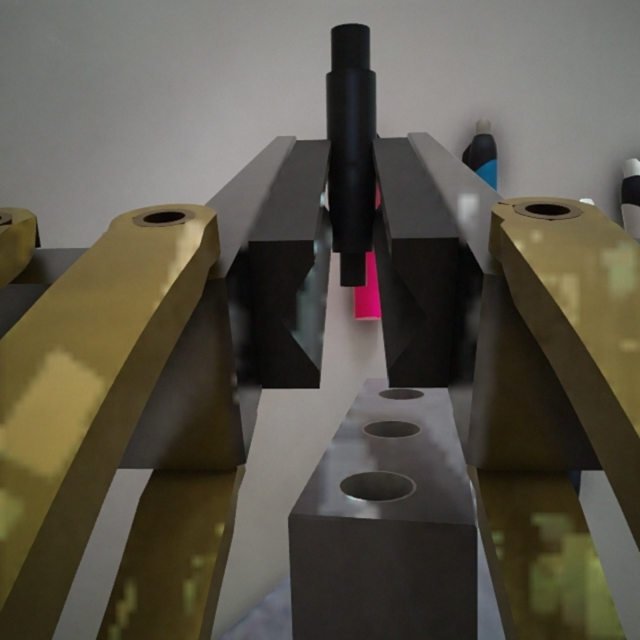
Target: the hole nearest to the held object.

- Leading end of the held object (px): (353, 285)
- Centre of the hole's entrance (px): (391, 428)
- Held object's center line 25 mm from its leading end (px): (351, 171)
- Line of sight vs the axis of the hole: 73°
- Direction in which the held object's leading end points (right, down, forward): [0.02, 0.99, 0.15]
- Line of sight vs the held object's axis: 85°
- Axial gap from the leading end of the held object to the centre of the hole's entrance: 3.11 cm
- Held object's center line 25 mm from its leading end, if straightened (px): (350, 171)
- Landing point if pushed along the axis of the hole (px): (356, 420)

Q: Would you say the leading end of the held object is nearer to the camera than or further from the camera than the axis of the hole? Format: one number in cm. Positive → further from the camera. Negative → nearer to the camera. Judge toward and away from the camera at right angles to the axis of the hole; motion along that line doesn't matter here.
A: 0.64

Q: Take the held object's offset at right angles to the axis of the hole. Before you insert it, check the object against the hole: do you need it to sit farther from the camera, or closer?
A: Closer

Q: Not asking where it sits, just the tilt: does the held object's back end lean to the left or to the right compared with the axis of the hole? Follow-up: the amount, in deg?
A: Right, 1°
